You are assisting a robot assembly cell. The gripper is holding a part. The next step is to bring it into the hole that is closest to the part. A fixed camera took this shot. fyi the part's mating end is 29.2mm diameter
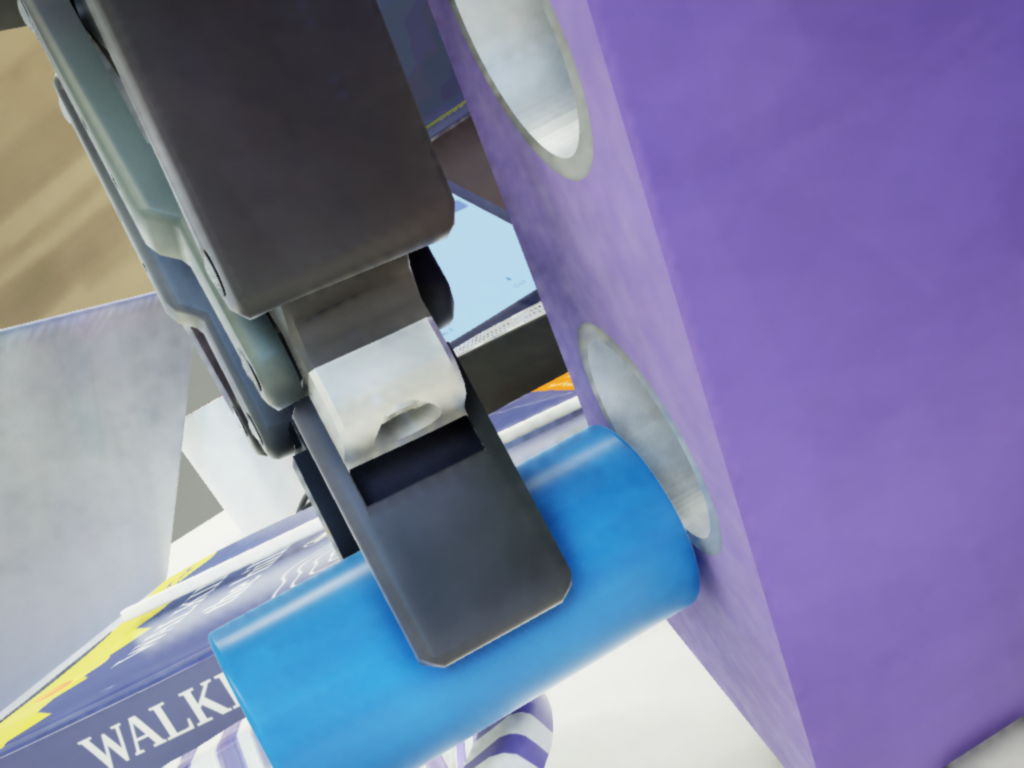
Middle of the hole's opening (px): (646, 439)
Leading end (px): (641, 512)
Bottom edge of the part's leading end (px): (693, 602)
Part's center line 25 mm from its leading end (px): (491, 599)
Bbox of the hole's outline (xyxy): [587, 340, 710, 537]
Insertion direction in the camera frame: [0.86, -0.48, 0.15]
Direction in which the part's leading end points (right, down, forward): [0.85, -0.45, 0.26]
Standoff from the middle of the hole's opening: 0.0025 m
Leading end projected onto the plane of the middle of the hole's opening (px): (656, 503)
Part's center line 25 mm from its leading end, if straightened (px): (489, 601)

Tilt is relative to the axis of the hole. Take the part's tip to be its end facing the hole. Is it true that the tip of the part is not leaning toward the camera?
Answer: Yes

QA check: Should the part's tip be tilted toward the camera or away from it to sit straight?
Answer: The tip should be tilted 7° toward the camera.

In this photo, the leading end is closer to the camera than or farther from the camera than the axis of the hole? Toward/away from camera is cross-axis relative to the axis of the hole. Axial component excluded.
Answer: Farther

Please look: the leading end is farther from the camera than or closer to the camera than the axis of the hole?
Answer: Farther

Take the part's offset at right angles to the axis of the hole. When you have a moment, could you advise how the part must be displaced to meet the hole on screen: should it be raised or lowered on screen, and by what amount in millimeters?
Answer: Raised, 8.3 mm

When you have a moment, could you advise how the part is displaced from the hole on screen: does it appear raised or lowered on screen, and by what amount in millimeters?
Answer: Lowered, 8.3 mm
